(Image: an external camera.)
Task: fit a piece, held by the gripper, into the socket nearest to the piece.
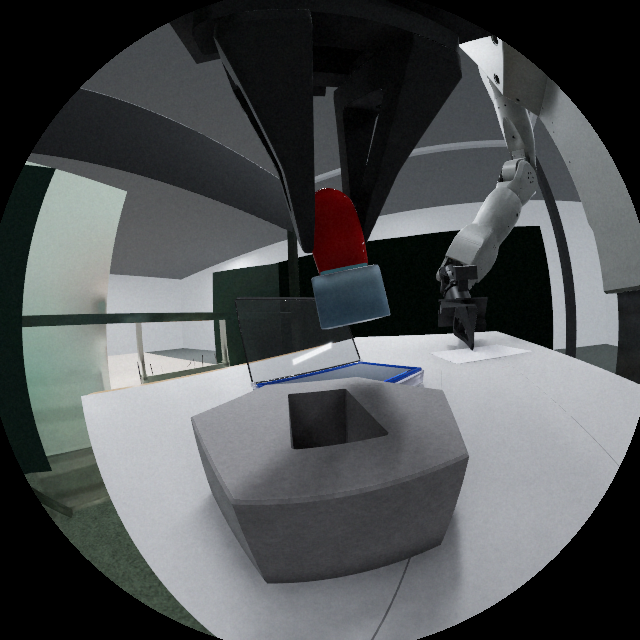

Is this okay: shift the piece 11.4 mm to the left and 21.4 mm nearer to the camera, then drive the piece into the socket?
No. Swing the piece's top 8° to the right and 2° nearer to the camera, pivoting on its bottom. Turn it 13° anticlockwise, as seen from its top. Then make that move, and push it straight in.
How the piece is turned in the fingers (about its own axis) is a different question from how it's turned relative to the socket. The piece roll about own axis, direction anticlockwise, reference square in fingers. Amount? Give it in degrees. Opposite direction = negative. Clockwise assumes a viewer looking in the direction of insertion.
-13
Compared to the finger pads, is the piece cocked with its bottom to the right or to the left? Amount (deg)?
1° right
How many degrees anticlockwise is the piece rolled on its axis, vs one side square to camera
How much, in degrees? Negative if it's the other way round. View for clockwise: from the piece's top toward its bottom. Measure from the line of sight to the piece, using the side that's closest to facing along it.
4
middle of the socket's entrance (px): (326, 410)
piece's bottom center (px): (352, 323)
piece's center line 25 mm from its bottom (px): (339, 267)
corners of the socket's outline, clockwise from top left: (287, 393), (345, 388), (390, 434), (291, 449)
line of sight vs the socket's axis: 68°
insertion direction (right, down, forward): [0.06, 1.00, -0.01]
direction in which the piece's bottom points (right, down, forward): [0.20, 0.98, -0.06]
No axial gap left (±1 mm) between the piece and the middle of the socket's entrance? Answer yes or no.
no
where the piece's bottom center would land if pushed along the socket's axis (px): (355, 390)
